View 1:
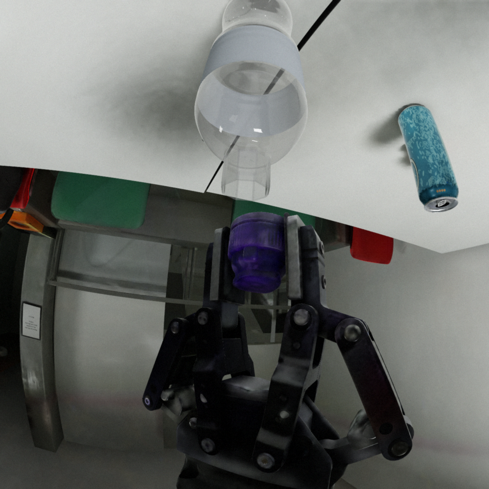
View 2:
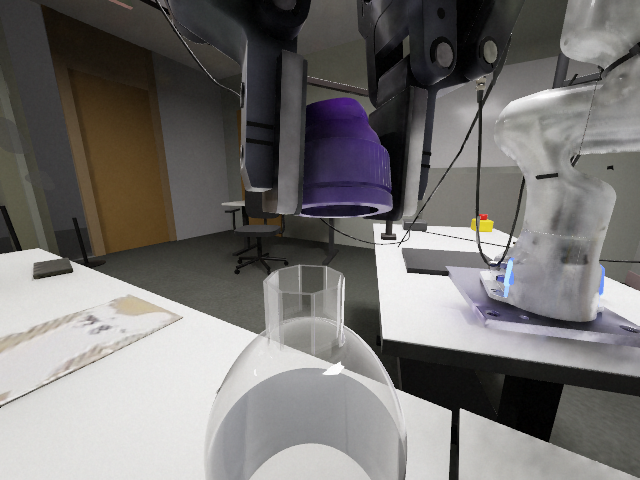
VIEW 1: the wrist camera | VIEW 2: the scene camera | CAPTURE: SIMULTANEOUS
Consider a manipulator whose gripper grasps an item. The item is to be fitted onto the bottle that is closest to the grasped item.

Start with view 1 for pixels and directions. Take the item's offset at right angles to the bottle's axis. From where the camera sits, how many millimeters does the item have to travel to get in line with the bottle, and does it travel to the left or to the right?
10.5 mm, to the left
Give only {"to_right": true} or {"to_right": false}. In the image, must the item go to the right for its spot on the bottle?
{"to_right": false}
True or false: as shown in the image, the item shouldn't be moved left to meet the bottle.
False
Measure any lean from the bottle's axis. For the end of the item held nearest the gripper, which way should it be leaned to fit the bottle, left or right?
right
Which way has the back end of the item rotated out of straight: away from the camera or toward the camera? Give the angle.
Toward the camera, 15°
